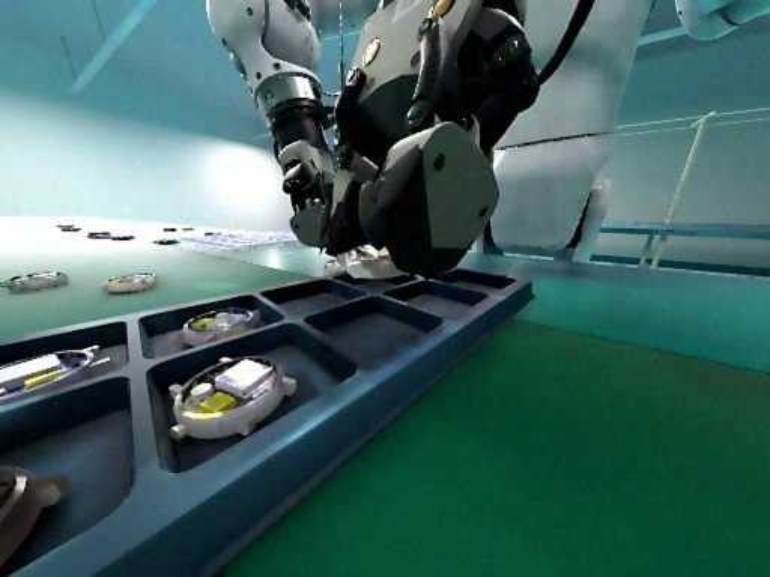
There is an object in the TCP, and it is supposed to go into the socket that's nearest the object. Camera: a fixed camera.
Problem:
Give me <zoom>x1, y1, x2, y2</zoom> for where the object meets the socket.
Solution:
<zoom>260, 180, 530, 450</zoom>
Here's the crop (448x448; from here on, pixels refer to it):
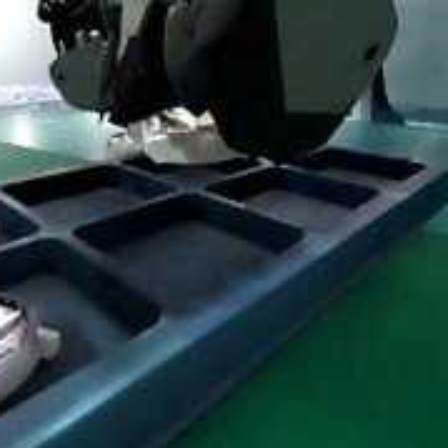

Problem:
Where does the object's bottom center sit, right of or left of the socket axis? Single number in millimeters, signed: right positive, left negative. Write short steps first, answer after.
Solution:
Bottom at [205, 145], socket at [189, 231]
Gap along the axis ≈ 33.8 mm
Pushed straight in, it lands at [204, 243]
Its miss has a component of 14.7 px right
Scale that way ≈ 2.88 px/mm
Offset = 14.7 / 2.88 = 5.1 mm
Answer: 5.1

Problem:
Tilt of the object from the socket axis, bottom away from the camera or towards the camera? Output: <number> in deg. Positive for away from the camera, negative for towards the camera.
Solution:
6

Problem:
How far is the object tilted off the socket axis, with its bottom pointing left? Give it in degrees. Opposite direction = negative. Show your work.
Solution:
Bottom at [205, 145]
10 mm back along its center line: [202, 113]
If it were straight, that would be at [206, 113]
The difference has a component of 3.8 px left
At about 3.3 px/mm, that's 3.8 / 3.3 = 1.2 mm
Its tail end leans asin(1.2 / 10) = 7° that way, so its bottom points right
Answer: -7

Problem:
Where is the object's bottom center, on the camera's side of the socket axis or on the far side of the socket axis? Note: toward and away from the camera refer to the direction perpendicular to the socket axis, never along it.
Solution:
camera's side

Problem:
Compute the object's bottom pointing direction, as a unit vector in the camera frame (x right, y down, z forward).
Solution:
[0.10, 0.92, 0.39]

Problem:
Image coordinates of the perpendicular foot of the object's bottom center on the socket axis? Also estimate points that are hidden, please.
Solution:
[190, 139]
